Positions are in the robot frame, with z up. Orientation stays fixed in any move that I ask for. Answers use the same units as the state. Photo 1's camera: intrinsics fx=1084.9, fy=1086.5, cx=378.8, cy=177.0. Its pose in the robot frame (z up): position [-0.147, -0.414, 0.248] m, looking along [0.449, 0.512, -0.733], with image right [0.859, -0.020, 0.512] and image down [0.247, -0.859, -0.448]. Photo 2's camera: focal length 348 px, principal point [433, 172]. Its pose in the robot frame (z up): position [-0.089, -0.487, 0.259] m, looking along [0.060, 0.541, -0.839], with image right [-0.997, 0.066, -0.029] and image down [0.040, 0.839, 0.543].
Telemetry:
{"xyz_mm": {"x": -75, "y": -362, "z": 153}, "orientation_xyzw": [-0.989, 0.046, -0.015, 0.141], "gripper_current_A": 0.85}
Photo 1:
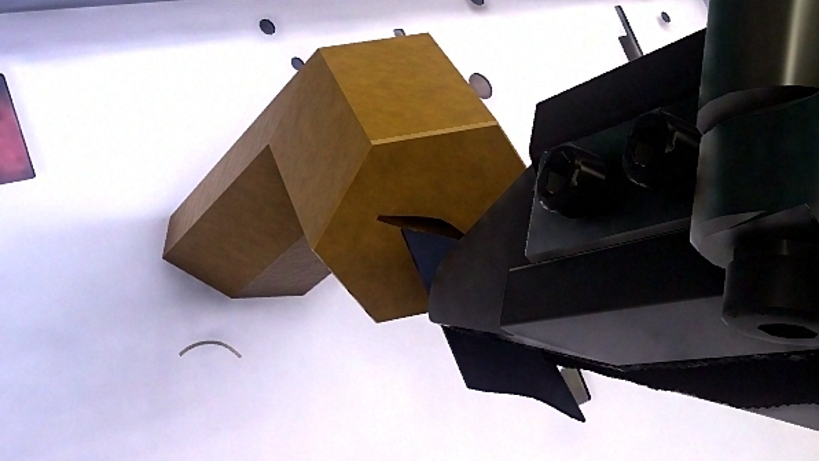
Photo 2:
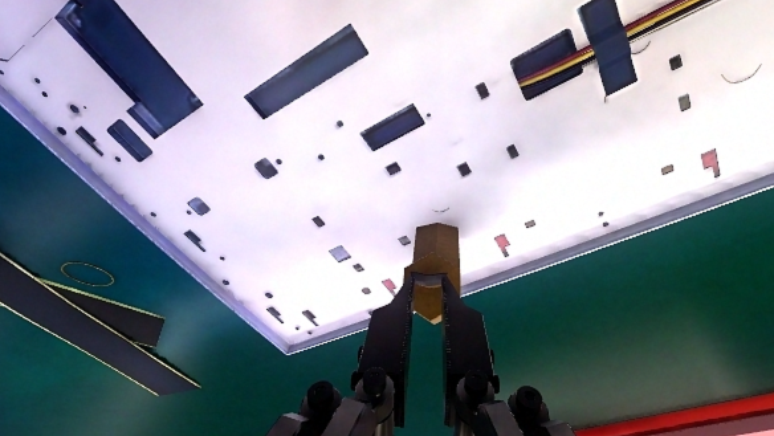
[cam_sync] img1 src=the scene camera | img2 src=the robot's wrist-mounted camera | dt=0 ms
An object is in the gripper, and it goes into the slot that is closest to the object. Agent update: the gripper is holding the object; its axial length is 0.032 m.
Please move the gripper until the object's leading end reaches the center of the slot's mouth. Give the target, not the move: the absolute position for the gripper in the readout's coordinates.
{"x": -77, "y": -359, "z": 151}
